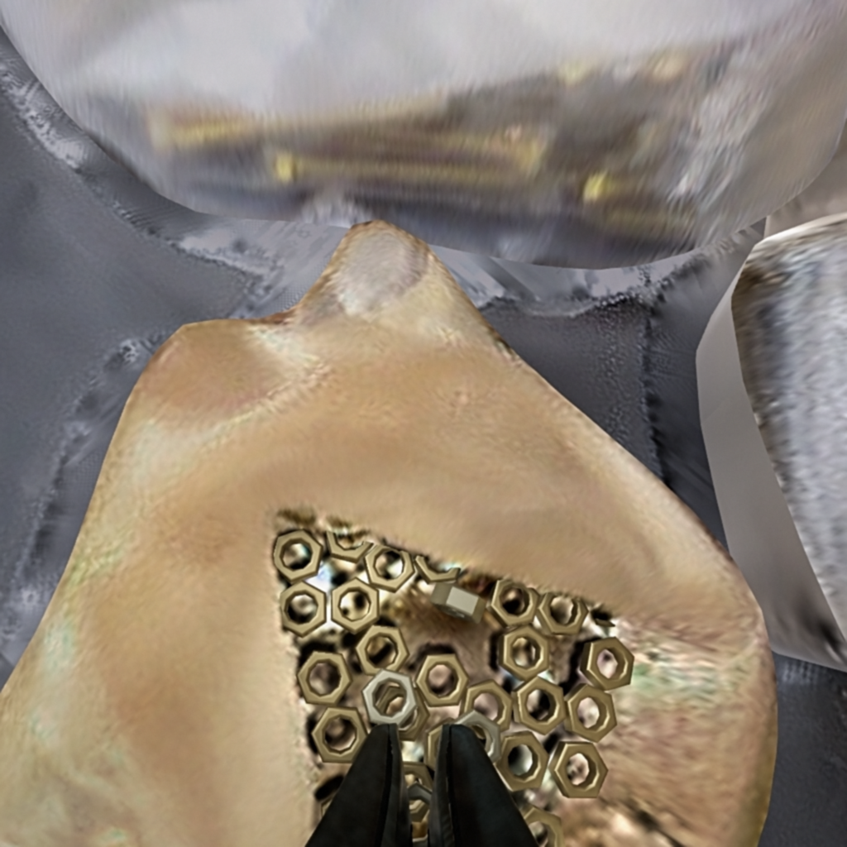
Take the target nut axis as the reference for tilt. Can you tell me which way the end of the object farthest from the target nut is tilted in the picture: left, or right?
Left

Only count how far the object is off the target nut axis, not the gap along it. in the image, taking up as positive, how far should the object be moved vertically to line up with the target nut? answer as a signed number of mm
+1.8 mm

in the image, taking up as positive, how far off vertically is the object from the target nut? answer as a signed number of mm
-1.8 mm

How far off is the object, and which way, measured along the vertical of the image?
1.8 mm toward the bottom

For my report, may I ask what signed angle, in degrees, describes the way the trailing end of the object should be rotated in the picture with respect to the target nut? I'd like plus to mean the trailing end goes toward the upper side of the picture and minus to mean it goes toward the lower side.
-5°

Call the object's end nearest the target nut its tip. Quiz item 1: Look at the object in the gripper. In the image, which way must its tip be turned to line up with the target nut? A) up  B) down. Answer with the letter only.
A
